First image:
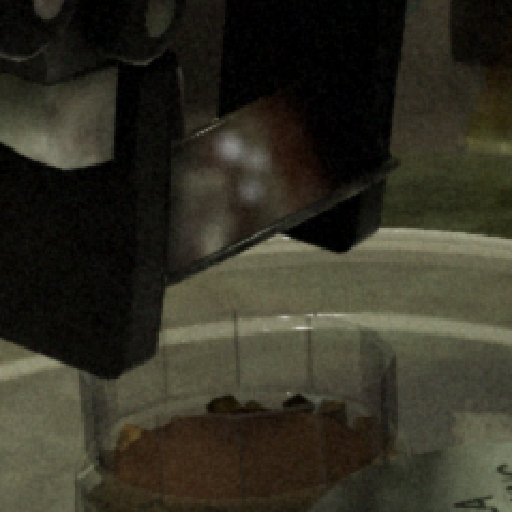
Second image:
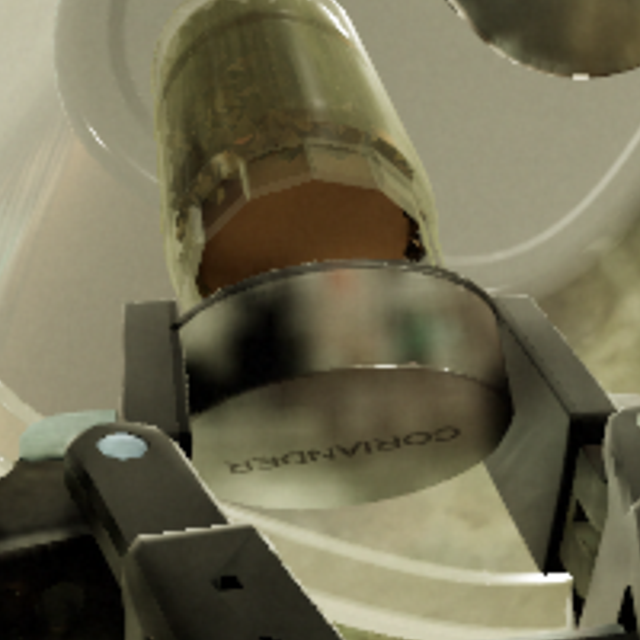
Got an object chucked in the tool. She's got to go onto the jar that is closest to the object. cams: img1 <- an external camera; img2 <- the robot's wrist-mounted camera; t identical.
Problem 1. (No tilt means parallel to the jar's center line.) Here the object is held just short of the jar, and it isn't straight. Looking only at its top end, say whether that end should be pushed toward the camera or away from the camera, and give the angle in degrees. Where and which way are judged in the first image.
Toward the camera, 16.0°

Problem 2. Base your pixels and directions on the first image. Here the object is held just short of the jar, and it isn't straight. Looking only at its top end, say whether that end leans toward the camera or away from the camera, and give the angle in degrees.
Away from the camera, 16.0°

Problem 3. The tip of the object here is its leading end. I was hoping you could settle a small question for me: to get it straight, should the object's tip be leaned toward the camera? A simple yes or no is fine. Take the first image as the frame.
No

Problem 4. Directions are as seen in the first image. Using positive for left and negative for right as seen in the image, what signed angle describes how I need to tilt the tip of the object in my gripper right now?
21.5°

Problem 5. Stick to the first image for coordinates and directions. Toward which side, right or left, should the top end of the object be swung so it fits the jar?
right

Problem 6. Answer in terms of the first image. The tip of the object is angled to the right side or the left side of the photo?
It is angled to the right side.
